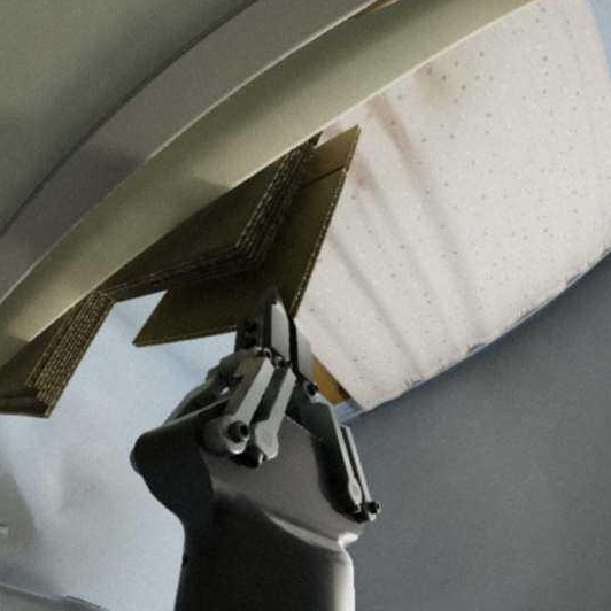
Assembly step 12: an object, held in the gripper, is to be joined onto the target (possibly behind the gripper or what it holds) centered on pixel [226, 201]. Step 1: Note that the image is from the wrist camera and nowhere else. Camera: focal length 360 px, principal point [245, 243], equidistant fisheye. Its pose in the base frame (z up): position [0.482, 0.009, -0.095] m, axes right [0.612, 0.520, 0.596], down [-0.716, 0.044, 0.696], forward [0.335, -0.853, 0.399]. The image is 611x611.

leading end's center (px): [249, 228]
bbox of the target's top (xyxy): [115, 110, 333, 303]
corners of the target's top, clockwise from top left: [212, 173], [333, 110], [260, 268], [115, 303]
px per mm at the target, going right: 1.1
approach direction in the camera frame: [-0.60, -0.70, -0.40]
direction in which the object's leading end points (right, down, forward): [-0.64, -0.69, -0.33]
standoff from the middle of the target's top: 20.3 mm
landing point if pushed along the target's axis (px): [234, 210]
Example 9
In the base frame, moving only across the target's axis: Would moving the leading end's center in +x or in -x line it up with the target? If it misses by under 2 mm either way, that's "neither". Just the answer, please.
+x
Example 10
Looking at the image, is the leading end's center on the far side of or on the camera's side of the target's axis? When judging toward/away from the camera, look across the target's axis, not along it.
camera's side
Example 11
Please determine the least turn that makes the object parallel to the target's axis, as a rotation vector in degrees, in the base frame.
[5, 0, 0]
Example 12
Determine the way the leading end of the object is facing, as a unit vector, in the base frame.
[-0.01, -0.08, -1.00]
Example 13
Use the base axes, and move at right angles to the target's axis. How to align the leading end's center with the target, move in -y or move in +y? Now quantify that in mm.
-y, 29.8 mm
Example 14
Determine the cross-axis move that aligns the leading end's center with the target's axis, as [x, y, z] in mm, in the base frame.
[12.7, -29.8, 0.0]
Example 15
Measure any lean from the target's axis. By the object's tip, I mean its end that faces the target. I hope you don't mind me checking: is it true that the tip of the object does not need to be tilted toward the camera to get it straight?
No
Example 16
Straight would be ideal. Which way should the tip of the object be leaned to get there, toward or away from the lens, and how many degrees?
Toward the lens, 4.2°
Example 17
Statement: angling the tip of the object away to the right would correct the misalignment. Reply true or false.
true
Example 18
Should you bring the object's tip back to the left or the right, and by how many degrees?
The right, 2.2°
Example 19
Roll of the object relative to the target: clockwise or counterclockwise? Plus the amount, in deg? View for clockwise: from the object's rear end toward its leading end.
clockwise, 0.2°
